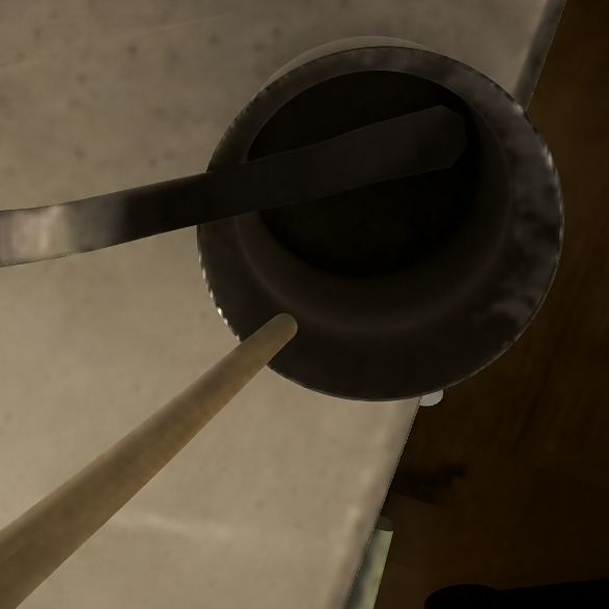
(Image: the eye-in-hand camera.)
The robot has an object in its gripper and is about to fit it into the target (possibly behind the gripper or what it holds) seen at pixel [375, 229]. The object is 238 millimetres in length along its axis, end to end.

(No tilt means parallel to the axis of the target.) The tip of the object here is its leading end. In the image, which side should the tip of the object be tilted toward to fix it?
Left
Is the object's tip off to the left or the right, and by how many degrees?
The right, 6°
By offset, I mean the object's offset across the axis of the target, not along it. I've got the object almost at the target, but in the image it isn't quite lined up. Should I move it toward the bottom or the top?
top
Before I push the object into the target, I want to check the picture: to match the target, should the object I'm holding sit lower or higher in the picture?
higher
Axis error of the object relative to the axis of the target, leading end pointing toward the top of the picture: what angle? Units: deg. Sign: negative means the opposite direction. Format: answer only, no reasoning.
-6
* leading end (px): [284, 326]
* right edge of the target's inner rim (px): [559, 234]
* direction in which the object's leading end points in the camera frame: [0.29, -0.12, 0.95]
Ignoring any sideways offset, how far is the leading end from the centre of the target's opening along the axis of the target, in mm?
Hard to tell from nearly end-on: probably 4 to 34 mm. A side view would help.
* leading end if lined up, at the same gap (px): [378, 244]
